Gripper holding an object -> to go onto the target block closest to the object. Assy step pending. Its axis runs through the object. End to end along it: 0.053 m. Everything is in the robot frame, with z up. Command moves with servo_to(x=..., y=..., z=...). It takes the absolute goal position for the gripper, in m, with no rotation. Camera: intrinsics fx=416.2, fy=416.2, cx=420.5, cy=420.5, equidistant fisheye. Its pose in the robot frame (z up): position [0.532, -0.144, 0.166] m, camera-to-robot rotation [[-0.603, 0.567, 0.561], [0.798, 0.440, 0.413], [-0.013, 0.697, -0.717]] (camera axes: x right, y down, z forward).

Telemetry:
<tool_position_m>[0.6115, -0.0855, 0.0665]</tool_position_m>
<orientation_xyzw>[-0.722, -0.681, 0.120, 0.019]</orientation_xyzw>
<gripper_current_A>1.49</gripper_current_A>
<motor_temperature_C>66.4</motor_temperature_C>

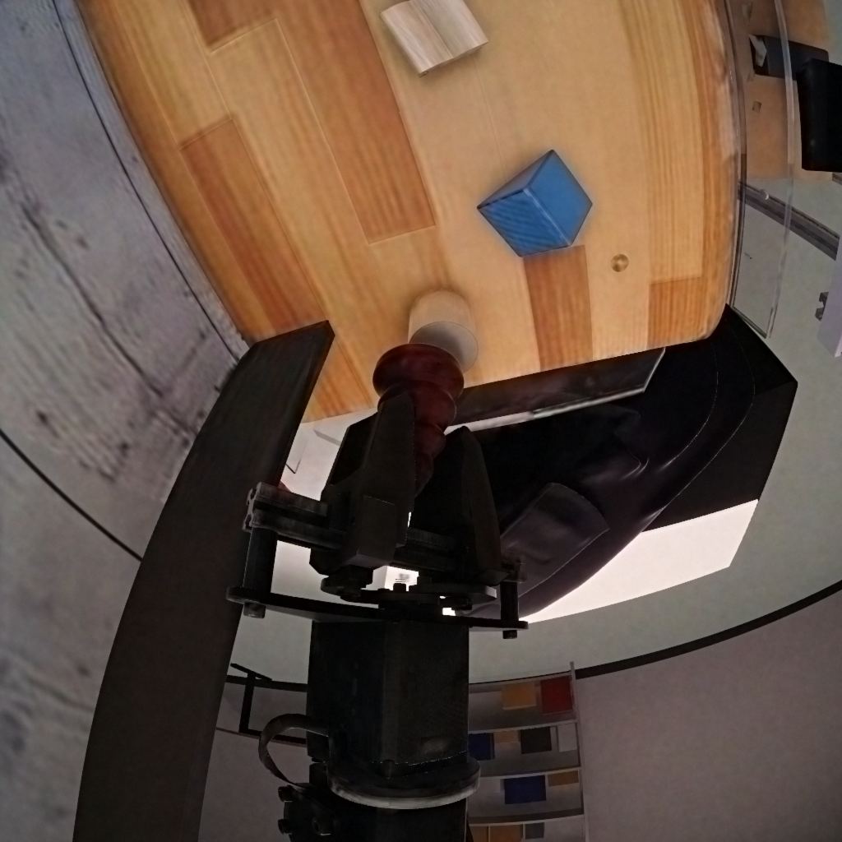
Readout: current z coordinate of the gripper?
0.0665
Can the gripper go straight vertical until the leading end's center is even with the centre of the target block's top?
servo_to(x=0.6115, y=-0.0855, z=0.0561)
